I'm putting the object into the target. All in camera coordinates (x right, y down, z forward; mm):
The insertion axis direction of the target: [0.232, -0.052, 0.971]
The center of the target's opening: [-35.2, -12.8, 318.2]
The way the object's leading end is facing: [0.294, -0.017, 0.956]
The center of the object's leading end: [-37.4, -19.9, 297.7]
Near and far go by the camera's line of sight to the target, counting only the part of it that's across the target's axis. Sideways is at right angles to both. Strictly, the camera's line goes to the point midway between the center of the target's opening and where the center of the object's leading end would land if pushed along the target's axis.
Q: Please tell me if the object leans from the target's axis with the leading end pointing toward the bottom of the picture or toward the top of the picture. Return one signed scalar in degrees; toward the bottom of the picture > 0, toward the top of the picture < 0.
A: +2

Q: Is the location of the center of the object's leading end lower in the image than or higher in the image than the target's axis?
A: Higher

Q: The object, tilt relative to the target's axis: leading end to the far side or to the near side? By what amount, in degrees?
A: Near side, 4 degrees

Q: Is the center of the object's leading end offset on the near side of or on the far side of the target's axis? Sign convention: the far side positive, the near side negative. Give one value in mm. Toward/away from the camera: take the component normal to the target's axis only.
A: -2.5
